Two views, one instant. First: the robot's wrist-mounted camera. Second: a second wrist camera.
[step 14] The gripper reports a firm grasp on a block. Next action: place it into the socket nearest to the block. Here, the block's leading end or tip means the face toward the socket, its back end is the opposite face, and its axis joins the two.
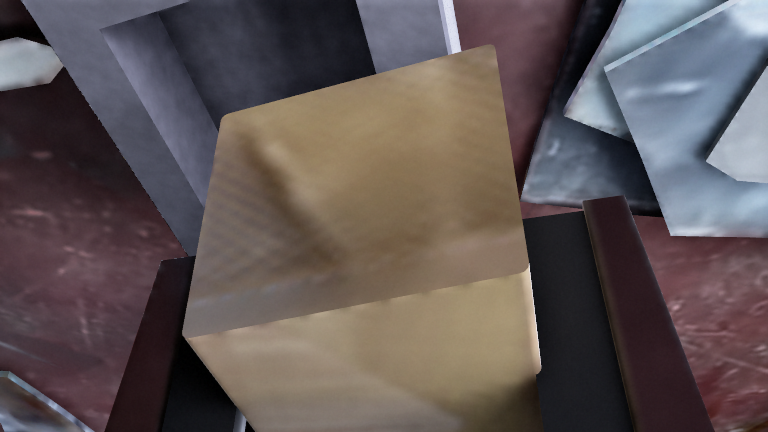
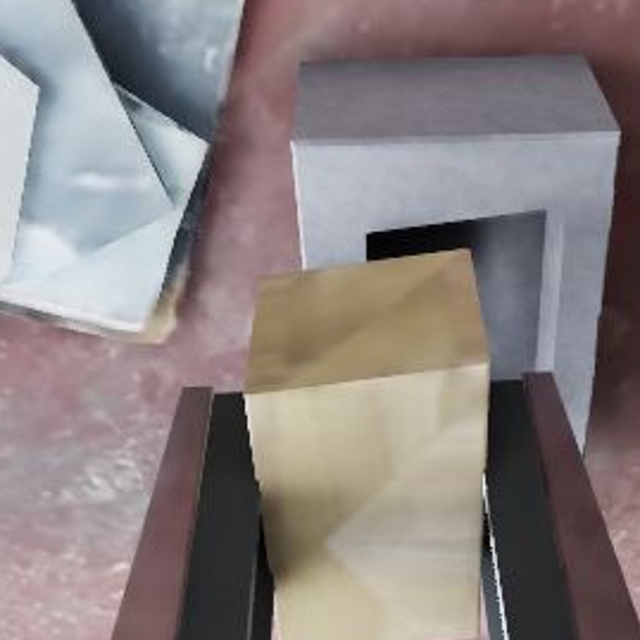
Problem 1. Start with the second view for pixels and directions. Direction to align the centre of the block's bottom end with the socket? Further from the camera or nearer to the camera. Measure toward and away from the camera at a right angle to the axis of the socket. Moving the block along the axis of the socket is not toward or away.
Further
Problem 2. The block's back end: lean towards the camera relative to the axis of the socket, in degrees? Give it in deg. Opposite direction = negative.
0
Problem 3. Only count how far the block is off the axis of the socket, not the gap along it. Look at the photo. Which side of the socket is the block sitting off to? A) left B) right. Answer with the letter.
A
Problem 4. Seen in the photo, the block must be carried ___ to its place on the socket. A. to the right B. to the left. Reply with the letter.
A
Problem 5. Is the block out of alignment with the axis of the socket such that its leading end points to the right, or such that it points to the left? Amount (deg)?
0 degrees
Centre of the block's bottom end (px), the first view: [398, 229]
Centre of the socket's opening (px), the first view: [282, 146]
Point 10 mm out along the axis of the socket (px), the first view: [277, 199]
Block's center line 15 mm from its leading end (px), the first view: [401, 329]
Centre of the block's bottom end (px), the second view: [370, 403]
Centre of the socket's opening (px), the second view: [462, 356]
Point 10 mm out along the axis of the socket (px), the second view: [467, 391]
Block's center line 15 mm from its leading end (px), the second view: [372, 465]
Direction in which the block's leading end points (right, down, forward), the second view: [-0.07, -0.63, 0.78]
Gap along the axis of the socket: 16 mm
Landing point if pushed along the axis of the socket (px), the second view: [369, 346]
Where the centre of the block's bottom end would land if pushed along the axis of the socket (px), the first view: [396, 143]
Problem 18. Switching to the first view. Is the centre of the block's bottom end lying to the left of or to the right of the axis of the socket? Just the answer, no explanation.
Right
